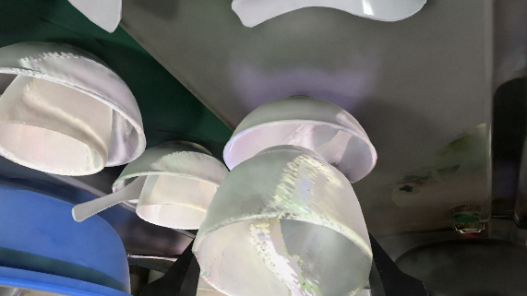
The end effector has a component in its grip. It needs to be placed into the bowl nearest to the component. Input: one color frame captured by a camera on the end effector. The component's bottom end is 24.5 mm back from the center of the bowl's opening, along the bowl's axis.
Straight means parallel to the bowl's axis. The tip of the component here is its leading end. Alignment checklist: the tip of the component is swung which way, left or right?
right

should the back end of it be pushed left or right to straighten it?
right

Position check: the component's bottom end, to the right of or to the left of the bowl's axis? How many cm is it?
left, 0.51 cm

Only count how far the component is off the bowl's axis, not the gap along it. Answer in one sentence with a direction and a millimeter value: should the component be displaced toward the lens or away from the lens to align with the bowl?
It should be displaced 34.3 mm away from the lens.

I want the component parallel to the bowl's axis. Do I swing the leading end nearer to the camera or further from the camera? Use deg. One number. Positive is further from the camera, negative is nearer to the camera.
-18

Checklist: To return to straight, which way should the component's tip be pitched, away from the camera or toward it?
The tip should be pitched 18° toward the camera.
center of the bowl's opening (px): (298, 163)
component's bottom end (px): (288, 176)
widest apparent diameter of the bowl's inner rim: 145 px
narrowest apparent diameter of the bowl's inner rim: 66 px
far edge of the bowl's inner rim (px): (297, 191)
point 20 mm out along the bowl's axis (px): (298, 195)
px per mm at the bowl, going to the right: 1.7
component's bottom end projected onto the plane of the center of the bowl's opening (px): (290, 132)
